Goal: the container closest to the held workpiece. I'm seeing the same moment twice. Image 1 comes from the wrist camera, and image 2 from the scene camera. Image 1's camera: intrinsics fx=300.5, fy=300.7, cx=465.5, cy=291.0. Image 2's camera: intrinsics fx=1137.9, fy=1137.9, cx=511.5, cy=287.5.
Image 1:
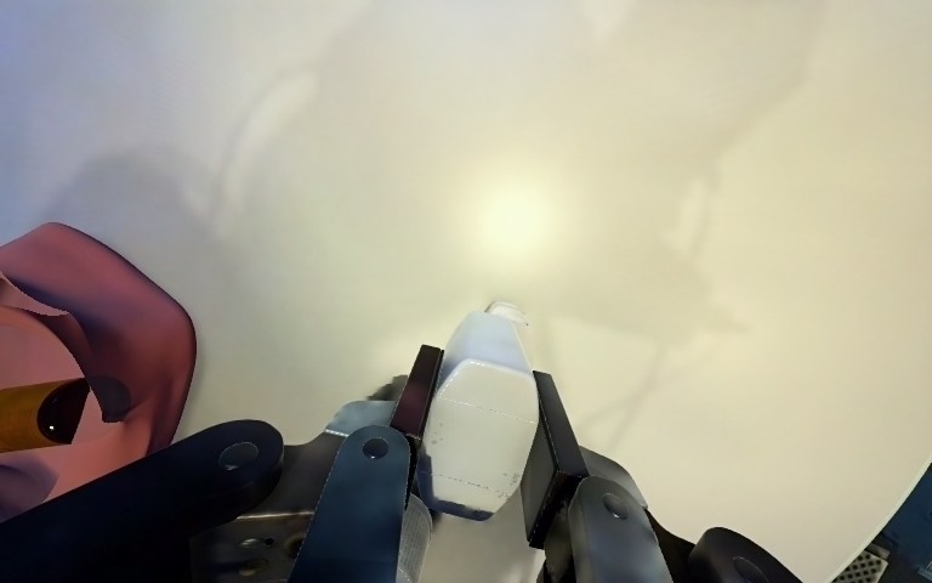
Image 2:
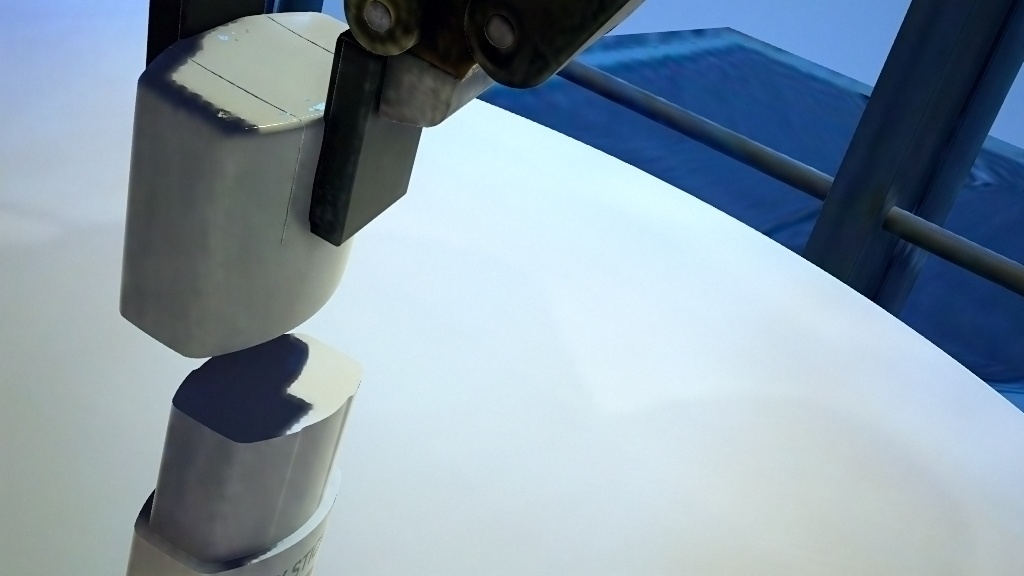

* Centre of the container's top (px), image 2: (275, 382)
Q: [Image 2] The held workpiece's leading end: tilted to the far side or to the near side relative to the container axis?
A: Far side
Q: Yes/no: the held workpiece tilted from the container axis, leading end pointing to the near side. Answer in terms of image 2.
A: No
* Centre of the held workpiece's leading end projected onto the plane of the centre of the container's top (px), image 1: (478, 357)
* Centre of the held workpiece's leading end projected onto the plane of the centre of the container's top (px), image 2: (224, 354)
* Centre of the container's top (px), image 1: (503, 364)
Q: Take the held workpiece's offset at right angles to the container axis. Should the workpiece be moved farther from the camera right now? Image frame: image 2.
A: No
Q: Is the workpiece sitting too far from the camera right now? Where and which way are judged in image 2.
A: Yes
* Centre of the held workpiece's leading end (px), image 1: (477, 367)
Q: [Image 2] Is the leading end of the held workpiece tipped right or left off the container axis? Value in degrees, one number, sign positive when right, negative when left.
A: +1.6
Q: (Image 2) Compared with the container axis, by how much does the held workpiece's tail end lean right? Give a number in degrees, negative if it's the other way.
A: -1.6
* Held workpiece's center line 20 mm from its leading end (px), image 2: (257, 190)
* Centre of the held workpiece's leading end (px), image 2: (241, 280)
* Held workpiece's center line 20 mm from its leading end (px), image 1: (476, 394)
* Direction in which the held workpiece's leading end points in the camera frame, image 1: [0.05, -0.21, 0.98]
